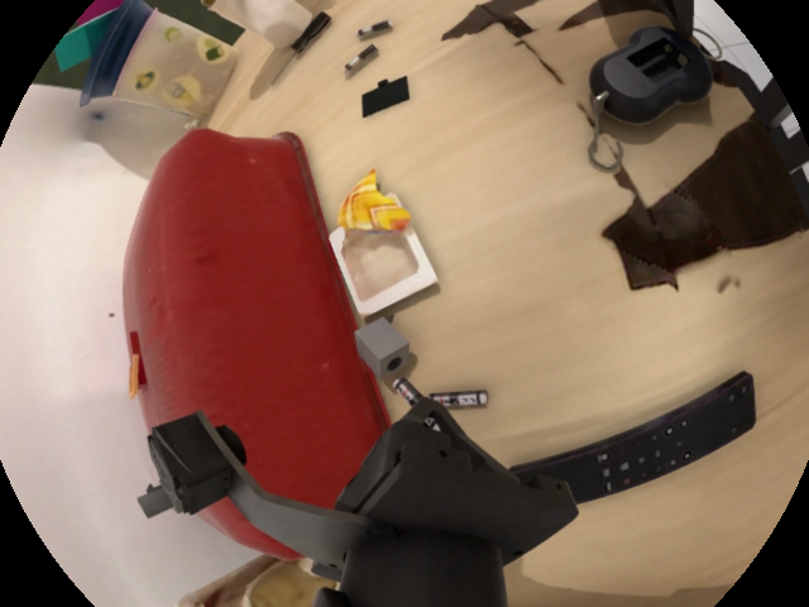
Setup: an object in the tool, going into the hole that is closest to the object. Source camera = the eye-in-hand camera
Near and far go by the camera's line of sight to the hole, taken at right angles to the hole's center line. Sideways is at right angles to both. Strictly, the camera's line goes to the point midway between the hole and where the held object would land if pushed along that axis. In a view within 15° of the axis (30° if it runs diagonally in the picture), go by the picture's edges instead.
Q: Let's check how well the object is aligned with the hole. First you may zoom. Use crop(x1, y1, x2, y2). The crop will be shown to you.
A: crop(340, 320, 470, 450)
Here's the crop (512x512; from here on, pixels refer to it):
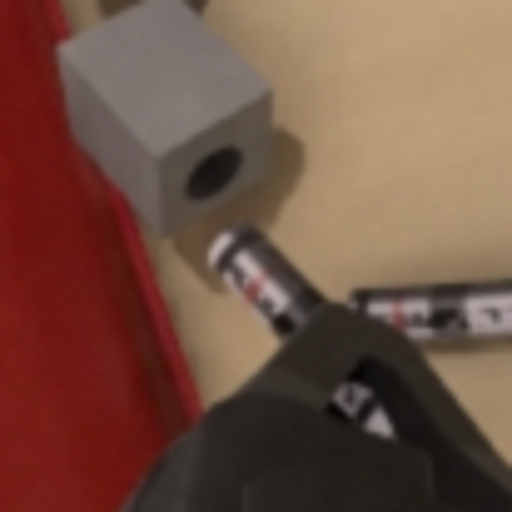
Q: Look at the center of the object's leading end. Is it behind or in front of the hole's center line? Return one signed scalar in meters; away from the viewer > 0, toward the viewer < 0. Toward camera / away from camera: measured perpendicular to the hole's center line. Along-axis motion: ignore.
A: -0.0026
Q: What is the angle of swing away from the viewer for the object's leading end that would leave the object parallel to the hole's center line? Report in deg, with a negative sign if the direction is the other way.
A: 0
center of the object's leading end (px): (227, 238)
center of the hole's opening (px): (213, 173)
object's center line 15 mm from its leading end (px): (283, 299)
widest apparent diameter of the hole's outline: 71 px
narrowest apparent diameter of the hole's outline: 35 px
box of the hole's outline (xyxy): [184, 146, 242, 200]
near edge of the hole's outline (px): (201, 160)
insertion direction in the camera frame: [-0.62, -0.53, 0.58]
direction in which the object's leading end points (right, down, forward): [-0.62, -0.53, 0.58]
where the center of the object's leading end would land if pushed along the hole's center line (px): (183, 191)
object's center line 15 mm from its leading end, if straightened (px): (283, 299)
